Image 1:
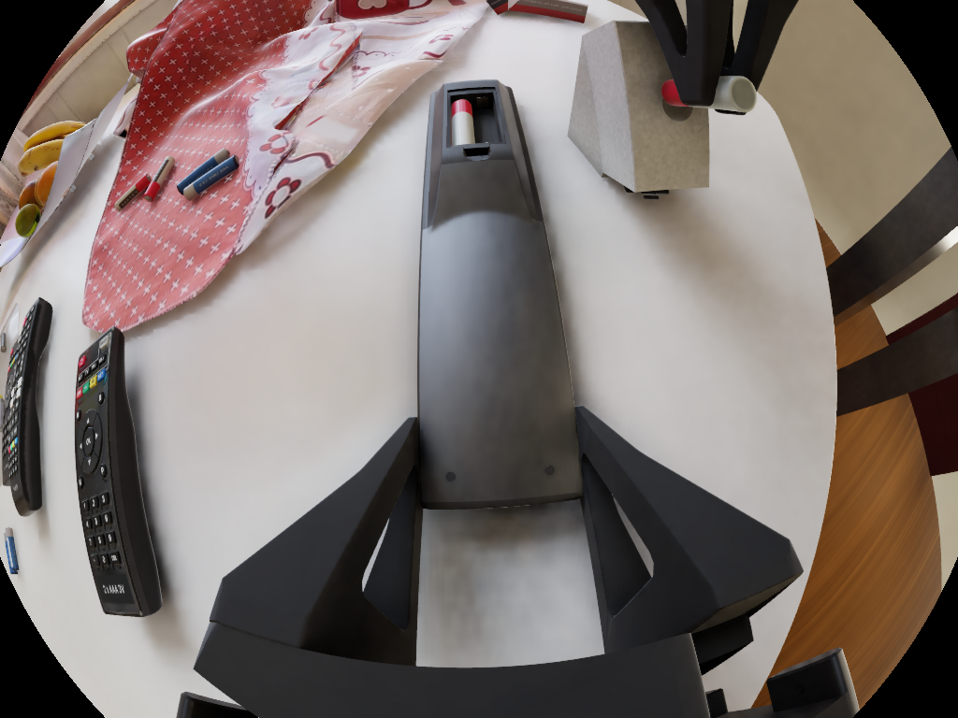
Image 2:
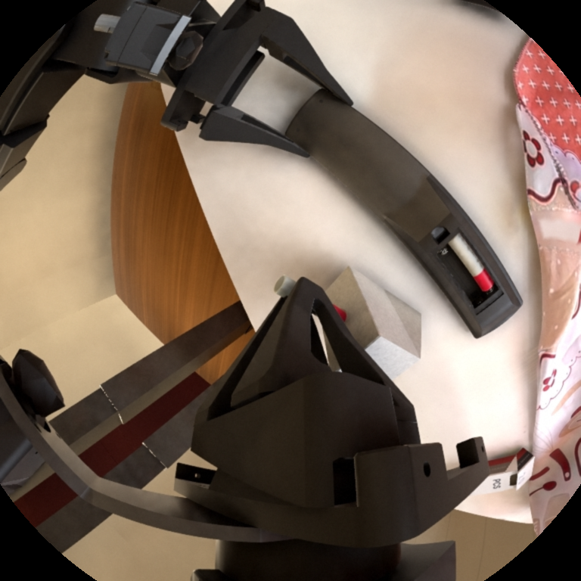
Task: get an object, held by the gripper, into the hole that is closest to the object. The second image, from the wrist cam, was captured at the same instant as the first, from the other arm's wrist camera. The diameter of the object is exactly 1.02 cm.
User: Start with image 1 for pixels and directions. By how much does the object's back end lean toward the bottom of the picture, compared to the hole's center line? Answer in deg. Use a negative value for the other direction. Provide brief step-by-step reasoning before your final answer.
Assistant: Leading end at [671, 92]
30 mm back along its center line: [715, 92]
If it were straight, that would be at [720, 97]
The difference has a component of 4.0 px toward the top of the picture
At about 3.13 px/mm, that's 4.0 / 3.13 = 1.3 mm
Its back end leans asin(1.3 / 30) = 2° that way, so its leading end points toward the bottom of the picture
=> -2

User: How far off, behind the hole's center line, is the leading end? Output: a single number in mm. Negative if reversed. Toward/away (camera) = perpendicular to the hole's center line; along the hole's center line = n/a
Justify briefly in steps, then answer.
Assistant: Image 1: leading end at [671, 92], hole at [678, 104]
Image 2: leading end at [341, 320], hole at [338, 318]
Let g be the gap along the axis, d the offset away from image 1's camera, and s the offset downward in image 1
s ≈ -4.3 mm
In image 1 it looks -2.3 mm out along the axis: 0.51 g + 0.86 d + 0.02 s = -2.3
In image 2 it looks -2.1 mm out along the axis: 0.84 g + 0.3 d + 0.46 s = -2.1
Solving: g = 1.0 mm, d = -3.2 mm
=> -3.2

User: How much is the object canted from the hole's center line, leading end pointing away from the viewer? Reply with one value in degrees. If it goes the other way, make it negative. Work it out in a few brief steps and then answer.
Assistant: If it were straight, the object would be seen about 30° from end-on
It's seen about 27° from end-on
Its back end leans 30 - 27 = 3° toward the viewer, so its leading end points away from the viewer
=> 3
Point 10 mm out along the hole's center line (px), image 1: [692, 106]
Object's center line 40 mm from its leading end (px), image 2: [285, 287]
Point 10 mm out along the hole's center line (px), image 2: [325, 311]
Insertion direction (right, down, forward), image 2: [0.82, 0.46, 0.34]
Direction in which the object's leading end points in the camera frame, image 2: [0.79, 0.46, 0.40]
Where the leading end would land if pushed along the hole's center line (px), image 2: [342, 320]
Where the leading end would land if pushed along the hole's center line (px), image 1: [670, 92]
